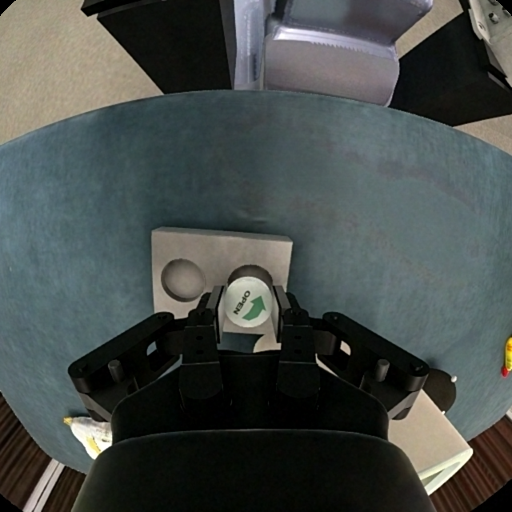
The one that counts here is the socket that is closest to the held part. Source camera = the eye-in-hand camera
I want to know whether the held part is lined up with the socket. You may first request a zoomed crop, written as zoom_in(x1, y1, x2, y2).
zoom_in(200, 260, 300, 360)
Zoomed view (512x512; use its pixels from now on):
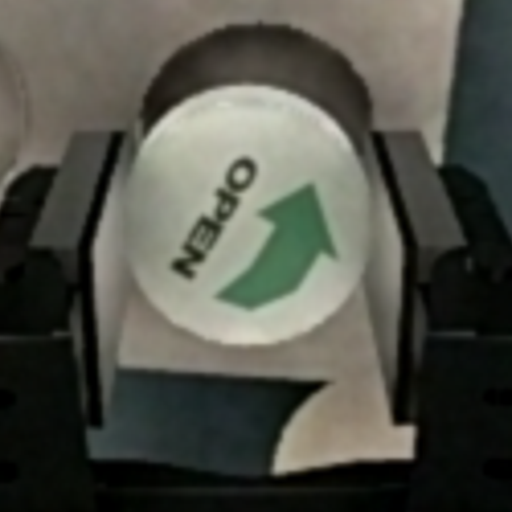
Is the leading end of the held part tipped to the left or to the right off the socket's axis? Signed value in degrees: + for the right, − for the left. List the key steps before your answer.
Leading end at (246, 203)
10 mm back along its center line: (247, 219)
If it were straight, that would be at (247, 235)
The difference has a component of 0.4 px to the right
At about 7.92 px/mm, that's 0.4 / 7.92 = 0.1 mm
Its tail end leans asin(0.1 / 10) = 1° that way, so its leading end points to the left
Final answer: -1
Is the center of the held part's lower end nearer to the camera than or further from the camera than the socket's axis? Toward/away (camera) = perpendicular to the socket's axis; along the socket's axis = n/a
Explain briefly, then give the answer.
Leading end at (246, 203), socket at (257, 138)
Gap along the axis ≈ 17.1 mm
Pushed straight in, it lands at (246, 155)
Its miss has a component of 16.6 px further from the camera
Scale that way ≈ 6.31 px/mm
Offset = 16.6 / 6.31 = 2.6 mm
Final answer: Further
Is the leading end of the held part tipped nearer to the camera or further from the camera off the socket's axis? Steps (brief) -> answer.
Leading end at (246, 203)
10 mm back along its center line: (247, 219)
If it were straight, that would be at (247, 235)
The difference has a component of 15.4 px nearer to the camera
At about 7.1 px/mm, that's 15.4 / 7.1 = 2.2 mm
Its tail end leans asin(2.2 / 10) = 13° that way, so its leading end points further from the camera
Final answer: Further
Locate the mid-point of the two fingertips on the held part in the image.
(247, 219)
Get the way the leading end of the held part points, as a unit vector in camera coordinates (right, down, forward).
[-0.04, -0.03, 1.00]
